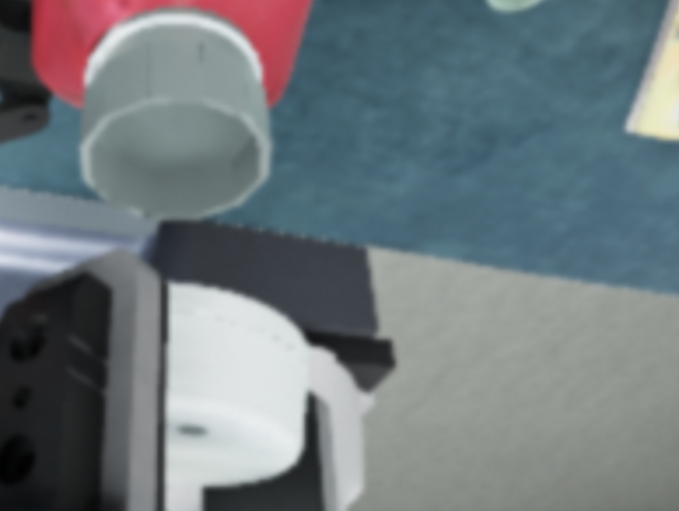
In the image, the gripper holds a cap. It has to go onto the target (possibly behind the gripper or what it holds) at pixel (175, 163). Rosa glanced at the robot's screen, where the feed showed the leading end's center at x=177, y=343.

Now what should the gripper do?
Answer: Swing the cap's back end 6 deg to the right and 4 deg nearer to the camera, pivoting on its leading end. Then slide it straight on.
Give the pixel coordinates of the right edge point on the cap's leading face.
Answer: x=307, y=355
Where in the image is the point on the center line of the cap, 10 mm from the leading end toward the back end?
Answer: x=170, y=402
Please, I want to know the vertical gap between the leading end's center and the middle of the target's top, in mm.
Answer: 37 mm
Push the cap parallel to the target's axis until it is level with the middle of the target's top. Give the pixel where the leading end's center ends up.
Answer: x=176, y=162
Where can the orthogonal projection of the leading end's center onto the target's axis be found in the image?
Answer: x=176, y=344
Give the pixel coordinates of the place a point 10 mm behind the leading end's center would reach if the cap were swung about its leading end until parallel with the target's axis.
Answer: x=177, y=401
